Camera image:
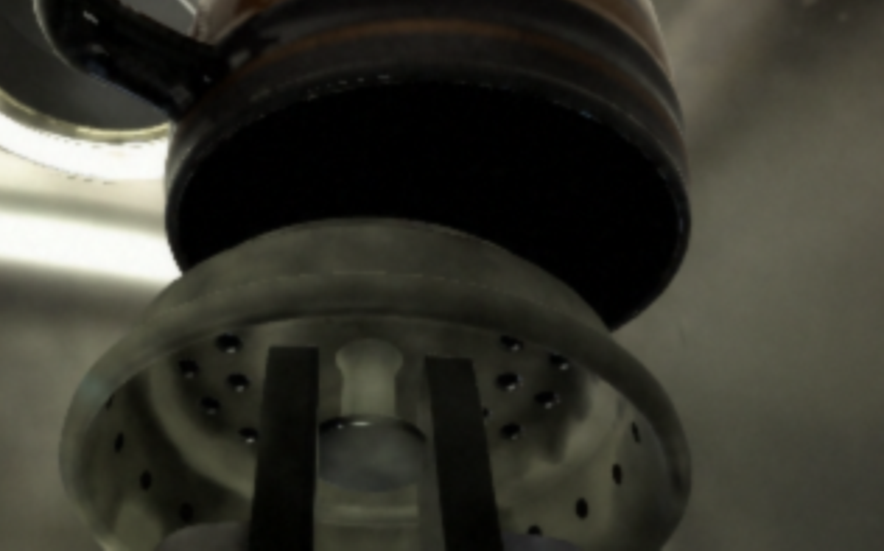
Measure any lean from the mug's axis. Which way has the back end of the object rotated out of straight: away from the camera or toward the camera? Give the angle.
Toward the camera, 10°

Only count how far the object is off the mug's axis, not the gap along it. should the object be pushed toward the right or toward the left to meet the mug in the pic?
toward the right

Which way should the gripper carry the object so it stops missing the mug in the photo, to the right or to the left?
It should carry it to the right.

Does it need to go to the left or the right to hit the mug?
right

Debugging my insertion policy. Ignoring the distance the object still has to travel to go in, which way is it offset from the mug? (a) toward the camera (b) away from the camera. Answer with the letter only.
b
